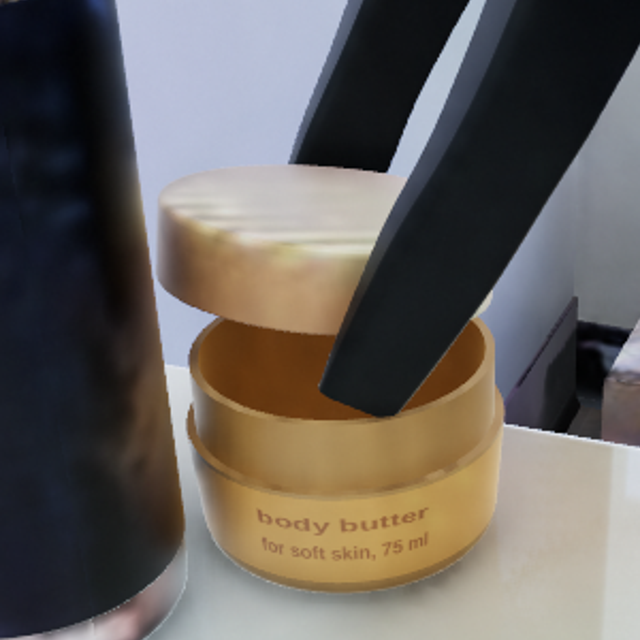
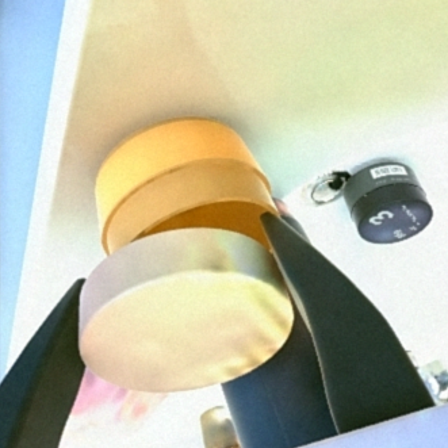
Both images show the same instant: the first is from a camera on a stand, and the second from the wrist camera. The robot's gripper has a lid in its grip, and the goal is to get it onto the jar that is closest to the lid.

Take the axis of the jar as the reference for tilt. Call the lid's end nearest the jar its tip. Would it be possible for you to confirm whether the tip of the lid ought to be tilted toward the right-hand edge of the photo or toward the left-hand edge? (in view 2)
It ought to be tilted toward the left-hand edge.

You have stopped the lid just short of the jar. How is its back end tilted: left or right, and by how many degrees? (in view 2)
Left, 8°

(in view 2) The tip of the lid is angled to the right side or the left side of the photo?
It is angled to the right side.

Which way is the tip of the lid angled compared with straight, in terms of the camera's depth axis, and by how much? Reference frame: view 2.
Away from the camera, 7°

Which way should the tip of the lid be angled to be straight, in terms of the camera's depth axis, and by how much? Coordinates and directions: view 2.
Toward the camera, 7°

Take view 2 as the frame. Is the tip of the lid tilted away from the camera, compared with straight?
Yes

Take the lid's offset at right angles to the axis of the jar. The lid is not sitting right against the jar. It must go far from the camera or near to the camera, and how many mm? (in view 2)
Near to the camera, by 3 mm.

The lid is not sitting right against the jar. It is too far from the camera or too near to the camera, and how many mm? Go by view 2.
Too far from the camera, by 3 mm.

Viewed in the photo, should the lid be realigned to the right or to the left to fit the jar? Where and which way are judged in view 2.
Right

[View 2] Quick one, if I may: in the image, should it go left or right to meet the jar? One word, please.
right

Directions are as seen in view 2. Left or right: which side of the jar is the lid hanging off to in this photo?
left
